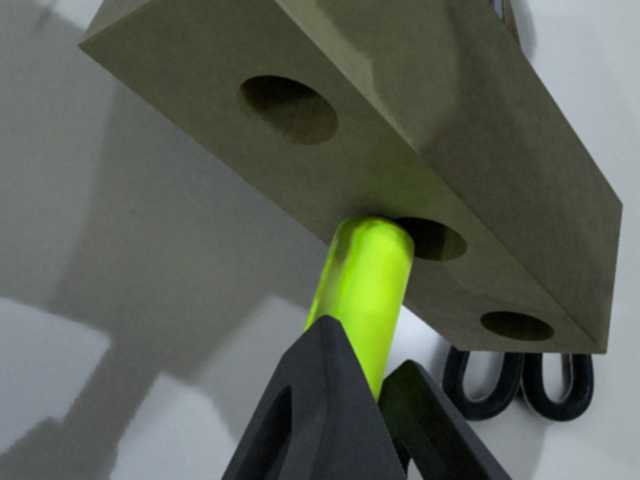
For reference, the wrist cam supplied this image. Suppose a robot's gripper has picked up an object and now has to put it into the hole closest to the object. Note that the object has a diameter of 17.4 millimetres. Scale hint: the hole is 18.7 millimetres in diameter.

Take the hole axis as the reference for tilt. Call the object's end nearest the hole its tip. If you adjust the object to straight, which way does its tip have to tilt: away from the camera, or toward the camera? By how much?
Toward the camera, 6 degrees
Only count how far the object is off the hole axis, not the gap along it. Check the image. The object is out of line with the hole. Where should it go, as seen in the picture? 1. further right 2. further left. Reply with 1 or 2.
1
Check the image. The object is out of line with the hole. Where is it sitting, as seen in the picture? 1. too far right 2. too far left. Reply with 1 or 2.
2
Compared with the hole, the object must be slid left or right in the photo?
Right
